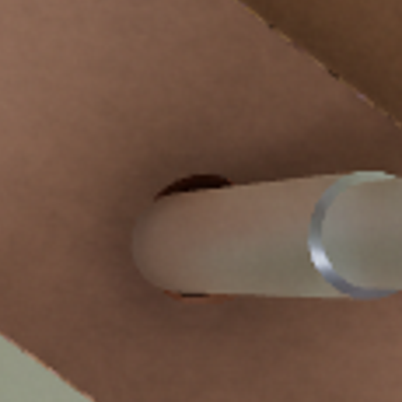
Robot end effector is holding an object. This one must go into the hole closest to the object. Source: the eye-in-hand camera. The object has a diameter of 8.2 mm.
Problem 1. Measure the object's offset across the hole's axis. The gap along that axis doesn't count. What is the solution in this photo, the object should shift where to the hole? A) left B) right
B
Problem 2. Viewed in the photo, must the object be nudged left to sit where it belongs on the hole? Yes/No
No
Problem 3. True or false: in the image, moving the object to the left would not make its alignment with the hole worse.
False
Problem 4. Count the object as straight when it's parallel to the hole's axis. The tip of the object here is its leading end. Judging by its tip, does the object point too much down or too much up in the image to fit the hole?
down
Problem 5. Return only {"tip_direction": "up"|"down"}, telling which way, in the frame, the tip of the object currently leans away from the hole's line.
{"tip_direction": "down"}
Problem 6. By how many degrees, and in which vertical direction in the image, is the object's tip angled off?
3° down
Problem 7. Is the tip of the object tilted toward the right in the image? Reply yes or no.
no
